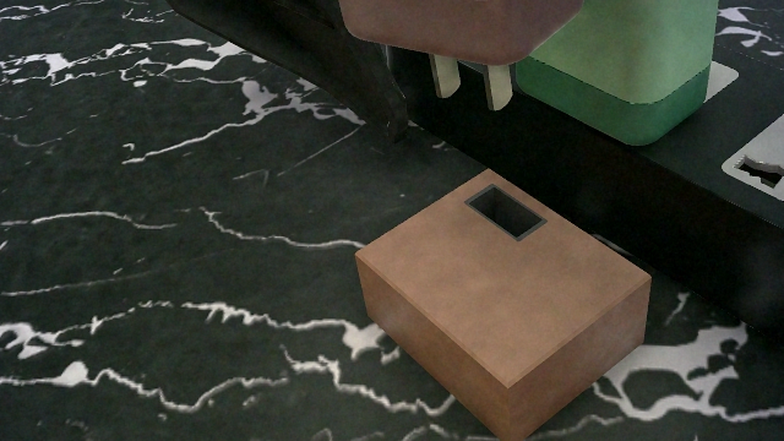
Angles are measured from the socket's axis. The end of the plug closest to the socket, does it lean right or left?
It leans right.

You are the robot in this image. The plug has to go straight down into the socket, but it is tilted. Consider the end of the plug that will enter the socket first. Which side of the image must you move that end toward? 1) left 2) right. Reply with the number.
1

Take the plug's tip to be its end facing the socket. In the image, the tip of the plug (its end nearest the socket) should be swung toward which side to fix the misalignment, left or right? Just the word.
left

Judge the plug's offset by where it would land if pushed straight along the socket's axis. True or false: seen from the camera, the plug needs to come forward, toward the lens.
False

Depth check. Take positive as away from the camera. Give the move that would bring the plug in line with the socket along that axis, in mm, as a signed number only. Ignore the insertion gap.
+4.9

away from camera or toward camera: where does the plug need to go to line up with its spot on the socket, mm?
away from camera, 4.9 mm

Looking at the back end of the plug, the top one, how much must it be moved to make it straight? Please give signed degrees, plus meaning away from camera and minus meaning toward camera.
-6°

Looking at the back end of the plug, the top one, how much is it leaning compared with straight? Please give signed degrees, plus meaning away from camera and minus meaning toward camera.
+6°

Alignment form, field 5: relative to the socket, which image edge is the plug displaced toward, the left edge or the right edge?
Left edge

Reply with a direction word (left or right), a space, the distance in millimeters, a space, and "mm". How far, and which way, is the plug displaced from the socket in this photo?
left 5.0 mm

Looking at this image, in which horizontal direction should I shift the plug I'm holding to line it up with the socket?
To the right.

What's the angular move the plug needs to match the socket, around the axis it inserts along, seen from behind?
12 degrees clockwise

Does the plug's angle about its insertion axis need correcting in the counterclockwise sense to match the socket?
No.

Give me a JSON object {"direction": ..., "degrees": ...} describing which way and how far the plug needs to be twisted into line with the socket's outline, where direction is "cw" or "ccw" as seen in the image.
{"direction": "cw", "degrees": 12}
